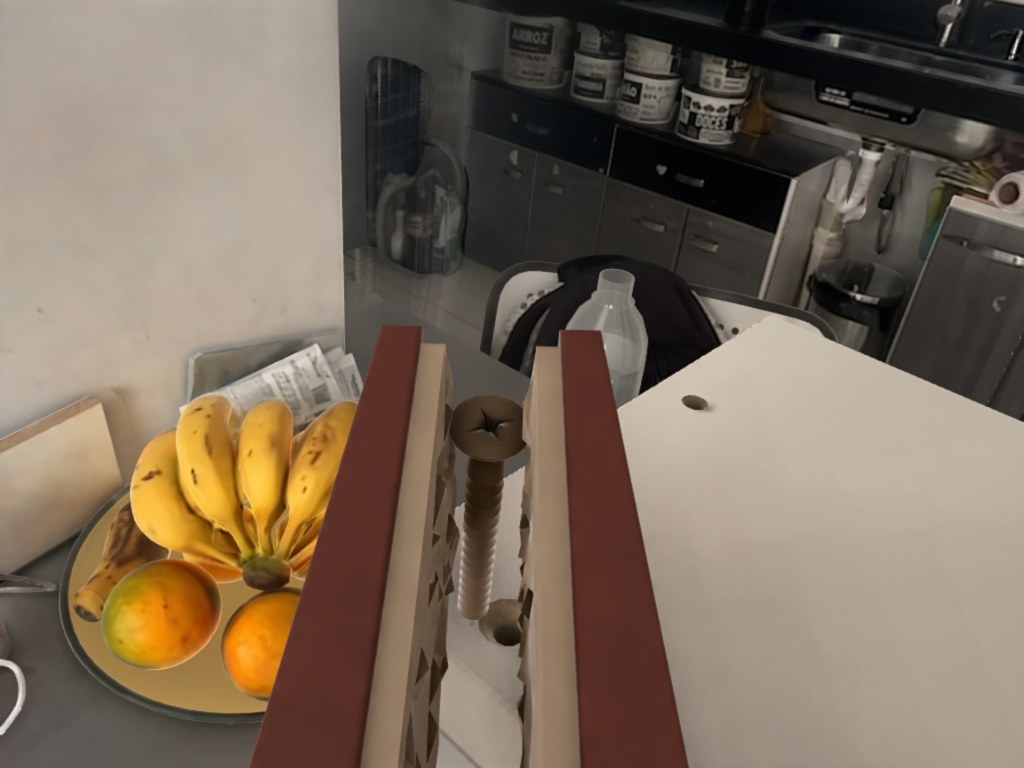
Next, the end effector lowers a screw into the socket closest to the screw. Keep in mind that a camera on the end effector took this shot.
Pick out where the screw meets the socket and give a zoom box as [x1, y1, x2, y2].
[280, 350, 610, 680]
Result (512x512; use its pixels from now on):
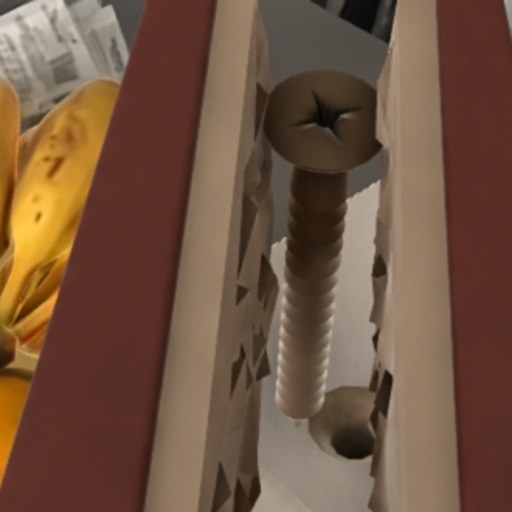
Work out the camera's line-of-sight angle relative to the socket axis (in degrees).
41
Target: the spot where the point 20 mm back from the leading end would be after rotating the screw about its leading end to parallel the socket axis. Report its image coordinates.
(316, 231)
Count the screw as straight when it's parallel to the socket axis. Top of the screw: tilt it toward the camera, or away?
Away
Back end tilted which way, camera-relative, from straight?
Toward the camera.
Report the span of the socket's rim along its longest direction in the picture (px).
83
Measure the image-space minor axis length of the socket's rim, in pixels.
65
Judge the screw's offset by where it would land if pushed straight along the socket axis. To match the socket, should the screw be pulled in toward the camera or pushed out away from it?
Pushed out
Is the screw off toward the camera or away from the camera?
toward the camera
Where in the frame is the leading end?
(296, 428)
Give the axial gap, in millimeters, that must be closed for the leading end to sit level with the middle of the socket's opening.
0.7 mm
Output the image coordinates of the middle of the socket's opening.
(356, 423)
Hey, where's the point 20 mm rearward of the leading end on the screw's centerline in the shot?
(310, 282)
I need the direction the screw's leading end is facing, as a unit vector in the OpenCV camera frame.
[-0.08, 0.69, 0.72]
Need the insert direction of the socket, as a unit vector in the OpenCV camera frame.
[-0.09, 0.83, 0.54]
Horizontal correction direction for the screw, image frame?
right
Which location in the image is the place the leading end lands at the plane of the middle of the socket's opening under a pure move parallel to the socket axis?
(296, 434)
